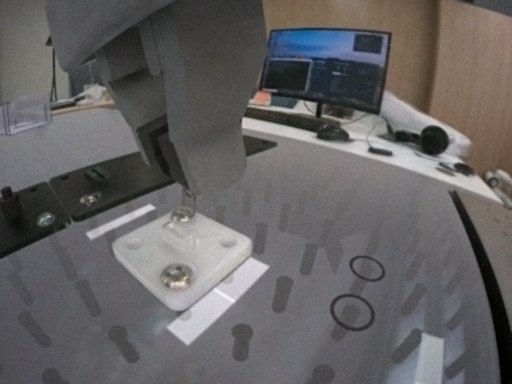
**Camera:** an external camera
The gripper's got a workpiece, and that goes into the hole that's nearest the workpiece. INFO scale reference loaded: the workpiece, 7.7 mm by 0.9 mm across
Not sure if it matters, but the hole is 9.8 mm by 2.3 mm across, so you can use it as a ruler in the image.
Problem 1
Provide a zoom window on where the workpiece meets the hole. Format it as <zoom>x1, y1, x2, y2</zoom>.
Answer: <zoom>130, 170, 230, 270</zoom>
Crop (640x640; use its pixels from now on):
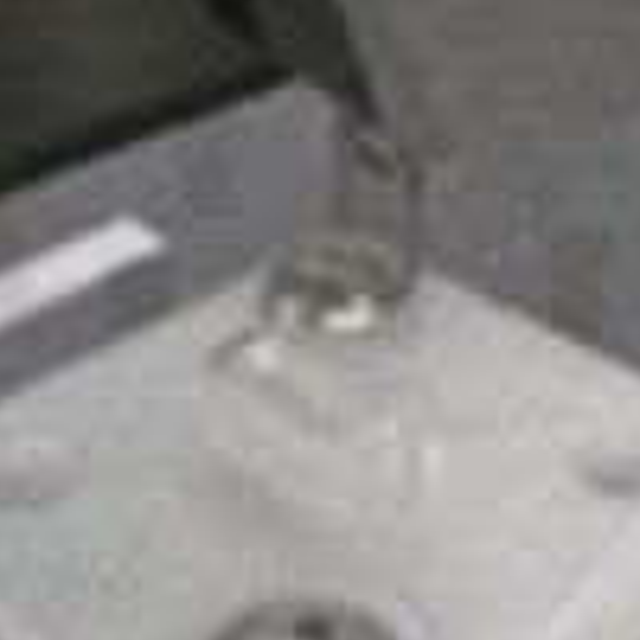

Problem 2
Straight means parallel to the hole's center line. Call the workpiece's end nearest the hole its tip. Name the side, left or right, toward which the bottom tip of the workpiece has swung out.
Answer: left

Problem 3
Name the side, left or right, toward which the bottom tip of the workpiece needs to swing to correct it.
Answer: right

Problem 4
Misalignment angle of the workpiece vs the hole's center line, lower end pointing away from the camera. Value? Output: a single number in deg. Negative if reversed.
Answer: -3
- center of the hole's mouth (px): [310, 377]
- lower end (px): [374, 304]
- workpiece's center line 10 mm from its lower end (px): [378, 136]
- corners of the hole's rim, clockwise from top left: [240, 351], [270, 335], [386, 403], [355, 421]
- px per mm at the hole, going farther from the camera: 10.2
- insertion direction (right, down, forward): [-0.09, 0.90, 0.42]
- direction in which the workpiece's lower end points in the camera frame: [-0.14, 0.92, 0.36]
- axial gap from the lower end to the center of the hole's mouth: 3.1 mm
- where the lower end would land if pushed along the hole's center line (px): [377, 350]
